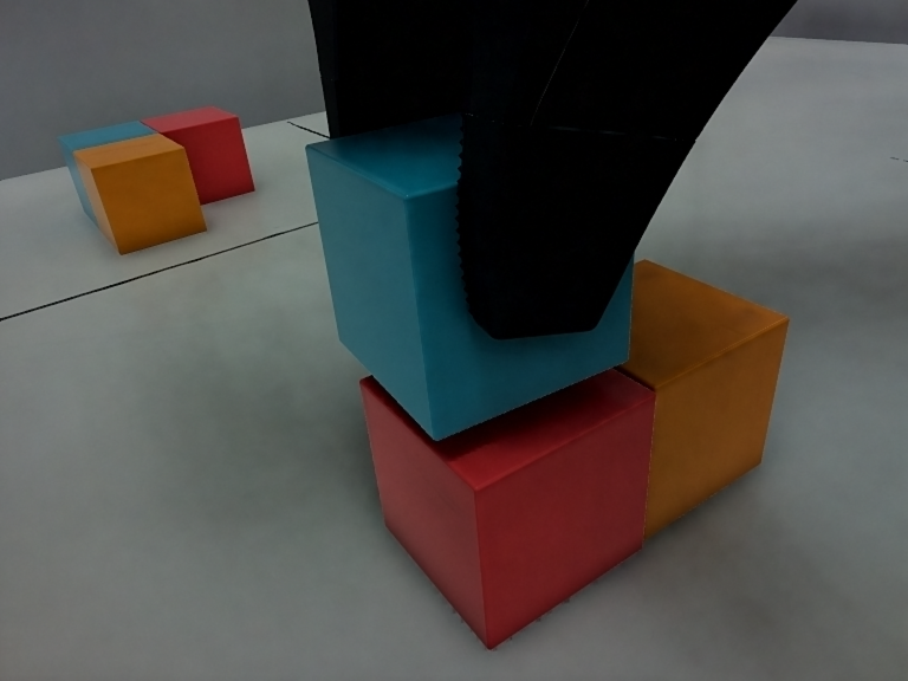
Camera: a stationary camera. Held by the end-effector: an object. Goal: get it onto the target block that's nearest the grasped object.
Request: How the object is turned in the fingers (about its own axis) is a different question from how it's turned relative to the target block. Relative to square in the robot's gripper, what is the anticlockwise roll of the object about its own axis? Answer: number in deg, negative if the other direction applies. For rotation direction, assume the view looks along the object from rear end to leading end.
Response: +1.0
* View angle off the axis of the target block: 55.4°
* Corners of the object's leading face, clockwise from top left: (338, 341), (504, 286), (629, 361), (435, 444)
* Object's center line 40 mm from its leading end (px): (460, 138)
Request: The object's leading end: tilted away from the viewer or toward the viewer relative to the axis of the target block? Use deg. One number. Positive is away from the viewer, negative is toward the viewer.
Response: -1.0
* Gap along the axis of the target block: 0.49 cm
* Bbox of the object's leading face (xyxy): [338, 286, 629, 444]
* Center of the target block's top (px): (501, 385)
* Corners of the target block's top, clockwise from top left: (355, 379), (518, 312), (659, 392), (476, 491)
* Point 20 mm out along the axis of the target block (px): (496, 290)
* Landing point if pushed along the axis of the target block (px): (477, 372)
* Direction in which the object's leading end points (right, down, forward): [0.08, 0.87, 0.49]
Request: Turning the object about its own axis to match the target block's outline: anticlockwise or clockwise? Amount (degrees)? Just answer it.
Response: Anticlockwise, 3.9°
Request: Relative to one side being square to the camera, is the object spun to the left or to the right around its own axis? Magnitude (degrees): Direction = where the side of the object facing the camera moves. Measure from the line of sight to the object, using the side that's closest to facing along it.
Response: Right, 29.6°
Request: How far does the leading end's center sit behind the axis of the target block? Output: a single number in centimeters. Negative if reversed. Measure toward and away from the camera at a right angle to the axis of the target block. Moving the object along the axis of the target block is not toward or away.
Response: +0.49
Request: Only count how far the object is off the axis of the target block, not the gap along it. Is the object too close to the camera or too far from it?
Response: Too far
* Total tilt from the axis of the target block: 1.0°
